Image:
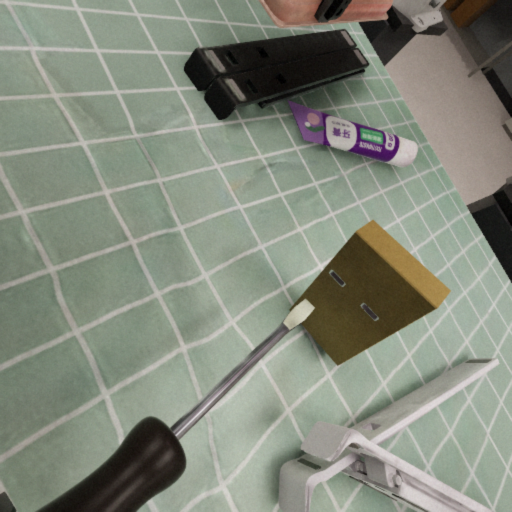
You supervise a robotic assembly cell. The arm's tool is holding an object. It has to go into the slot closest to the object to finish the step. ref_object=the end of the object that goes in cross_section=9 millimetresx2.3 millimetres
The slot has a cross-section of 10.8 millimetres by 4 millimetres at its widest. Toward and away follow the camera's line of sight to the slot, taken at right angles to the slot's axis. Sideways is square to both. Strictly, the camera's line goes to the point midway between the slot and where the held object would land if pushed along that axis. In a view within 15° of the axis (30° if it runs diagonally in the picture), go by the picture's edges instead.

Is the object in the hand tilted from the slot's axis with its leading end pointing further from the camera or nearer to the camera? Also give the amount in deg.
6 deg further
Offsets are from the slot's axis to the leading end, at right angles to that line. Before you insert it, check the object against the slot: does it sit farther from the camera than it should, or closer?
Farther
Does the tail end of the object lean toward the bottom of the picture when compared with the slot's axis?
Yes
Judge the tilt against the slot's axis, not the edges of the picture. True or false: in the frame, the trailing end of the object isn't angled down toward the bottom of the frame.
False
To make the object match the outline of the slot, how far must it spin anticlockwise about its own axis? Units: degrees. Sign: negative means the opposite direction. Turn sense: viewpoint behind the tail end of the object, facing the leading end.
-2
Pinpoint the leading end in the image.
[310, 303]
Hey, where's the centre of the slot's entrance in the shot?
[337, 278]
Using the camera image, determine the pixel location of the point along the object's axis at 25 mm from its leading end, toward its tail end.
[285, 327]
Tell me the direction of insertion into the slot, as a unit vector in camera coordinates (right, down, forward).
[0.72, -0.41, 0.56]
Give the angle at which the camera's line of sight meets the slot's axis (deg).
46
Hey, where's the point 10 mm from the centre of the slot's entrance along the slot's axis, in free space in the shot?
[327, 285]
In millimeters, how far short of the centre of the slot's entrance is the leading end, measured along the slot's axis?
27.3 mm
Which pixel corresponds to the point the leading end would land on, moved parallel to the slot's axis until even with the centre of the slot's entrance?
[336, 282]
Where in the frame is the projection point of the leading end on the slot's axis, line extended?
[310, 299]
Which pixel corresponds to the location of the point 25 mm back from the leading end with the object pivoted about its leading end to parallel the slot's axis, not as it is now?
[281, 326]
